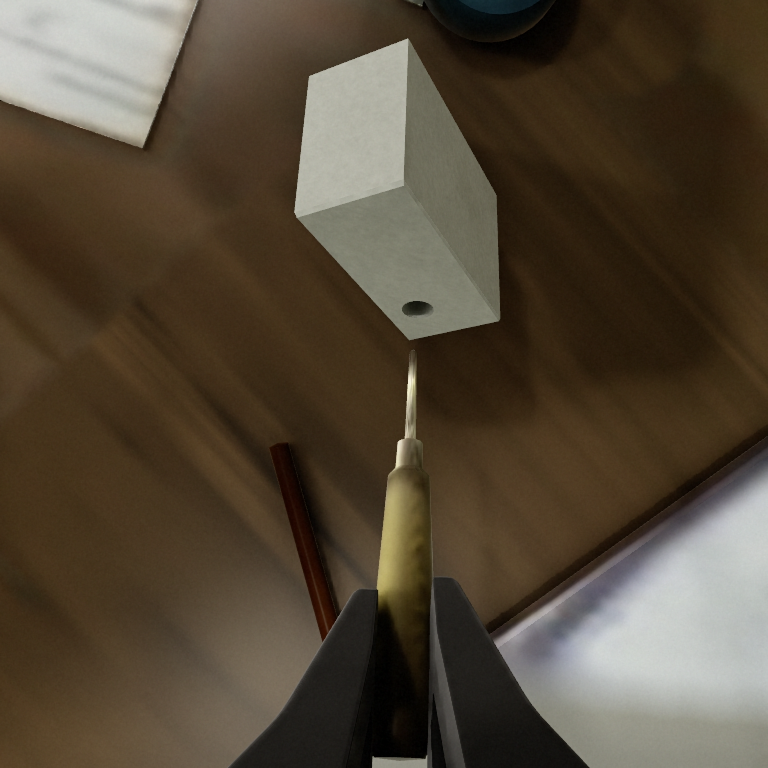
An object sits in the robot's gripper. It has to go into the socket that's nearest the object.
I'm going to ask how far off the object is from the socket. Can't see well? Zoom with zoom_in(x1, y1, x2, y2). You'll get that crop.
zoom_in(230, 230, 540, 540)
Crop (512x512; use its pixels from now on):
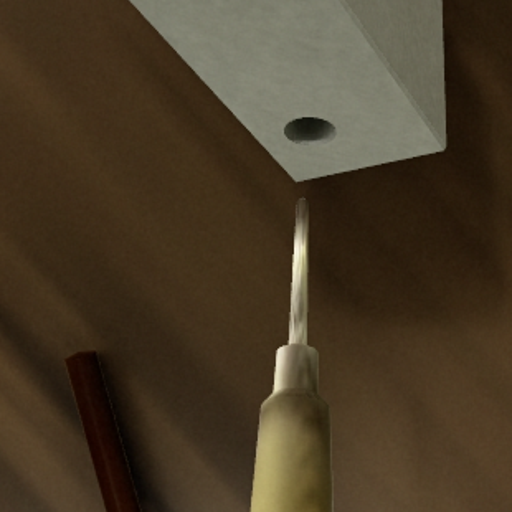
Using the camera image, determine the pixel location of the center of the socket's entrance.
(310, 131)
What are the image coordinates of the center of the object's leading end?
(302, 196)
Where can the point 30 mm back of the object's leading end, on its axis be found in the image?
(293, 490)
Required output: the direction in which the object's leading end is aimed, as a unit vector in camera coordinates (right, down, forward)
[0.04, -0.90, 0.43]
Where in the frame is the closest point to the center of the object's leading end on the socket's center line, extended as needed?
(308, 206)
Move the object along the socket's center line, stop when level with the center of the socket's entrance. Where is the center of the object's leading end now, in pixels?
(304, 121)
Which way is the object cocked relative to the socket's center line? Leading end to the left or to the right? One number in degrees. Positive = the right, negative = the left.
0
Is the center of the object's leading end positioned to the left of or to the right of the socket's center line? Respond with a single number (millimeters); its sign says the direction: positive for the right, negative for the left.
-0.6
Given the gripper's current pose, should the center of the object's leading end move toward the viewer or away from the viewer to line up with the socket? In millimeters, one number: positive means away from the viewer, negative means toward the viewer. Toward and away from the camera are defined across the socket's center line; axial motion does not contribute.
+1.9
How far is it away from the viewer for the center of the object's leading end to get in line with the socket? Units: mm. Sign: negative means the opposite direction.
+1.9
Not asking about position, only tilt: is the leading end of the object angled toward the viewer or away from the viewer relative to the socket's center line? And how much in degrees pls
Toward, 1°
